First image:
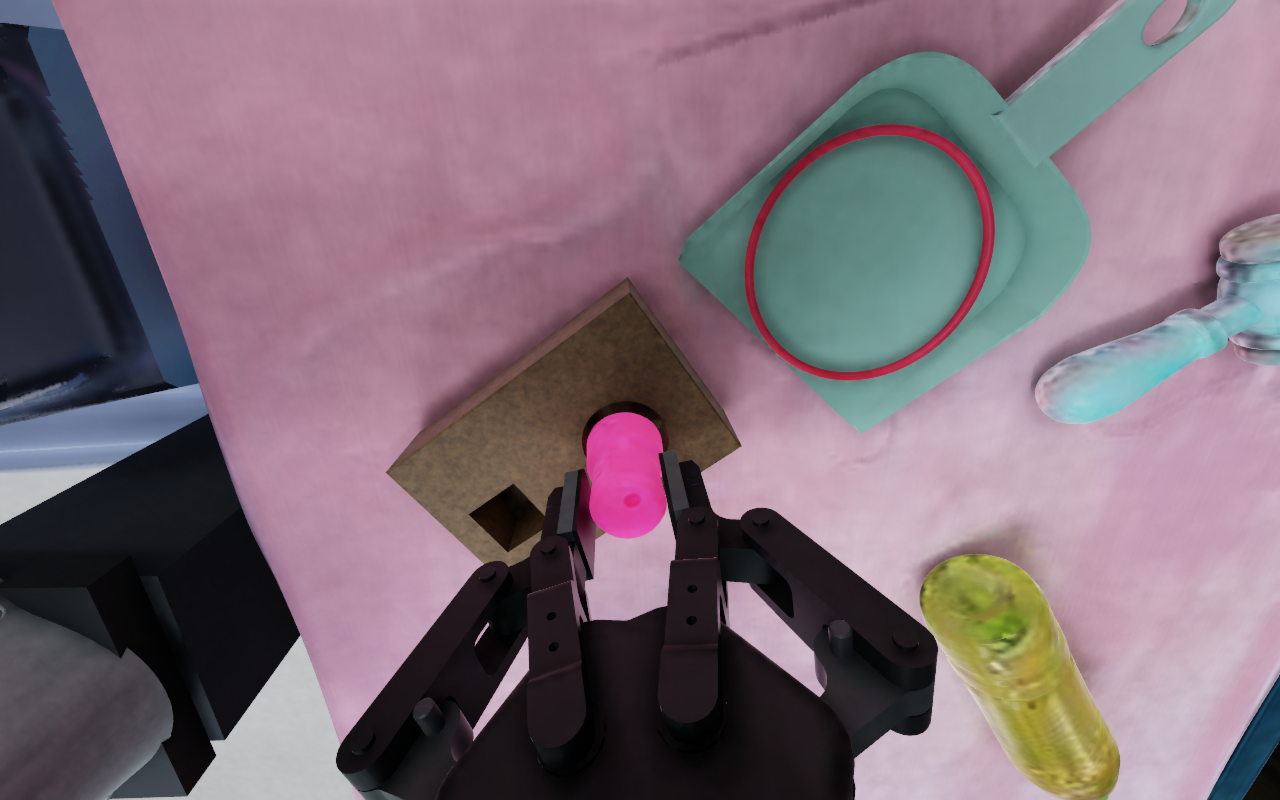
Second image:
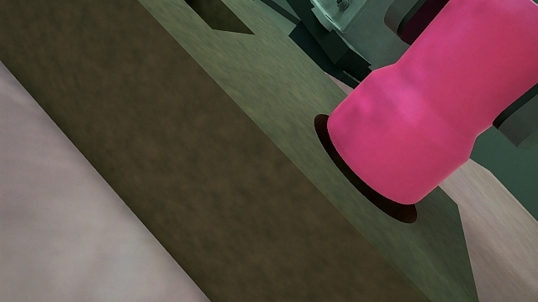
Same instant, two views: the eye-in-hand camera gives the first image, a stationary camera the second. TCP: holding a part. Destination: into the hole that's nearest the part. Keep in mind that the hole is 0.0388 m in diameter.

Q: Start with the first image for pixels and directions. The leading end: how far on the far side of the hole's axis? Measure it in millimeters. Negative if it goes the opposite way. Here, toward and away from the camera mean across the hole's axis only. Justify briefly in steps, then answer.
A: The first image: leading end at (624, 443), hole at (625, 441)
The second image: leading end at (369, 159), hole at (366, 164)
Let g be the gap along the axis, d the offset away from the first image's camera, and s the offset to the right in the first image
s ≈ -0.6 mm
In the first image it looks 0.7 mm out along the axis: 0.45 g + 0.89 d = 0.7
In the second image it looks 1.8 mm out along the axis: 0.96 g - 0.24 d - 0.13 s = 1.8
Solving: g = 1.8 mm, d = -0.1 mm
Answer: -0.1
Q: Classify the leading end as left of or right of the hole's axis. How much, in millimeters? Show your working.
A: Leading end at (624, 443), hole at (625, 441)
Gap along the axis ≈ 1.7 mm
Pushed straight in, it lands at (624, 441)
Its miss has a component of 1.3 px left
Scale that way ≈ 2.25 px/mm
Offset = 1.3 / 2.25 = 0.6 mm
Answer: Left, 0.6 mm
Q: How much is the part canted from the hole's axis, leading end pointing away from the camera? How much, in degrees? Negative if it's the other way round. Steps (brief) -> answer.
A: Leading end at (624, 443)
30 mm back along its center line: (626, 483)
If it were straight, that would be at (625, 478)
The difference has a component of 5.6 px away from the camera
At about 2.24 px/mm, that's 5.6 / 2.24 = 2.5 mm
Its tail end leans asin(2.5 / 30) = 5° that way, so its leading end points toward the camera
Answer: -5
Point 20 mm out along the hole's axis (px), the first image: (626, 463)
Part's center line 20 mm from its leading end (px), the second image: (426, 107)
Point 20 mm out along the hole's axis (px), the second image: (424, 114)
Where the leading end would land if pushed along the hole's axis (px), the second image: (365, 163)
